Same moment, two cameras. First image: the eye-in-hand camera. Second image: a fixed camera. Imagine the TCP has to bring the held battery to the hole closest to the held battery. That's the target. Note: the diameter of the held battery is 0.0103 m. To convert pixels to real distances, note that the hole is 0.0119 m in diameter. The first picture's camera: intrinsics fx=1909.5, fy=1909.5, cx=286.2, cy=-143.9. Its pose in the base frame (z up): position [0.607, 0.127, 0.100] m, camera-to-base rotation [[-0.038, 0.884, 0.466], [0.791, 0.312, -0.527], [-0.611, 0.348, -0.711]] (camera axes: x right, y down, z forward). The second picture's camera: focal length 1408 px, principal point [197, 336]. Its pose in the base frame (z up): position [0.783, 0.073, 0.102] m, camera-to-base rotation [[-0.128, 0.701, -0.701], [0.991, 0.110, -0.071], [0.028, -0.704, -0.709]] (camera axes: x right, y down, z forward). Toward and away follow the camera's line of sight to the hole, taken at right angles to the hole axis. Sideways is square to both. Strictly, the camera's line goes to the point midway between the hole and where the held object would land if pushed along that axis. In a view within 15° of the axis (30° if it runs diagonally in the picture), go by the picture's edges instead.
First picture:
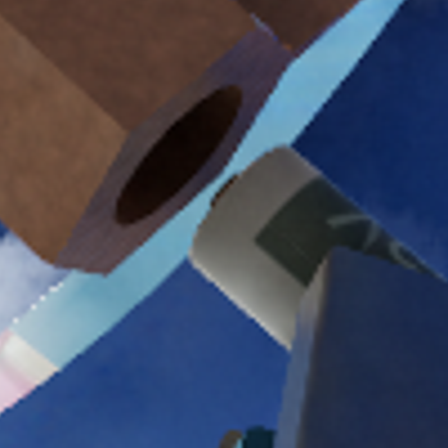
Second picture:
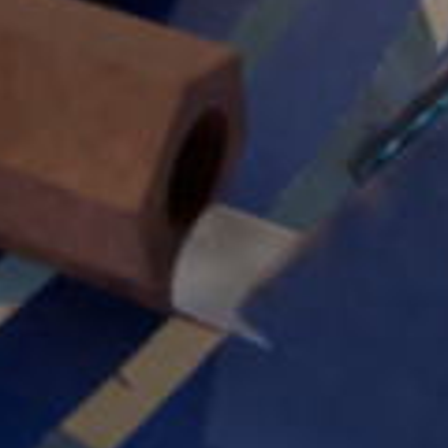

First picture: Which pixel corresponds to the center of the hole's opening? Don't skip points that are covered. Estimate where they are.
[179, 155]
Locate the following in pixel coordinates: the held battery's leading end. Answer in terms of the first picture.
[224, 190]
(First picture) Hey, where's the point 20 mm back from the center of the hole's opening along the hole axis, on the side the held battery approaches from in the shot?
[409, 366]
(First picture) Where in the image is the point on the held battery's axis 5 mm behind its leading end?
[279, 237]
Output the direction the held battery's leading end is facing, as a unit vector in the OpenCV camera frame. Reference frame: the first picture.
[-0.75, -0.59, 0.31]
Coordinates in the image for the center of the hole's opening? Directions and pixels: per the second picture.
[197, 170]
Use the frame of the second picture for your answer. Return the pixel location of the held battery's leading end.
[186, 252]
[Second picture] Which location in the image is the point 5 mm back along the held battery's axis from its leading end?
[235, 272]
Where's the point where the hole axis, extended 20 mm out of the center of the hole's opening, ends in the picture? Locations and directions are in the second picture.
[403, 241]
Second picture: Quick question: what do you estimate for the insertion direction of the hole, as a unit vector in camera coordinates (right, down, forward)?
[-0.89, -0.35, 0.31]
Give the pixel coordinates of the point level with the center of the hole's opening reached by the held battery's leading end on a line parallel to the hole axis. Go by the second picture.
[167, 246]
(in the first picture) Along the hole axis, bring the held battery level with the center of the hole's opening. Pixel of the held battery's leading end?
[205, 172]
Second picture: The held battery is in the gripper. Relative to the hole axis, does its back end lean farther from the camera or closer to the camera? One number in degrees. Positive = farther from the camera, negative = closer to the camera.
1
